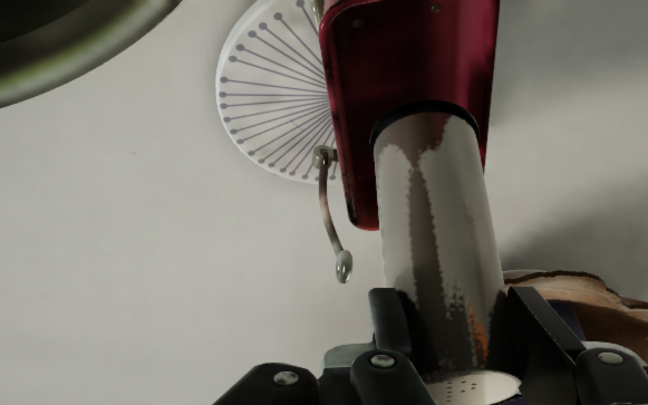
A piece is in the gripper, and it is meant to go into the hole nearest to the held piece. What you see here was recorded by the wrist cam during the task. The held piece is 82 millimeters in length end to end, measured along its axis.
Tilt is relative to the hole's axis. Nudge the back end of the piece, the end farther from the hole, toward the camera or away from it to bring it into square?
Toward the camera
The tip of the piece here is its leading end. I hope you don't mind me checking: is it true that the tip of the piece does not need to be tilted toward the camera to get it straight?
Yes
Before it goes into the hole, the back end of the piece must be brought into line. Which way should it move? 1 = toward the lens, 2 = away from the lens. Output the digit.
1
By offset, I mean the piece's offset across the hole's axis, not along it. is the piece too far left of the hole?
no
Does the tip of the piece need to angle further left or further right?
Further left
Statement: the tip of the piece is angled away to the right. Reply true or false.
true
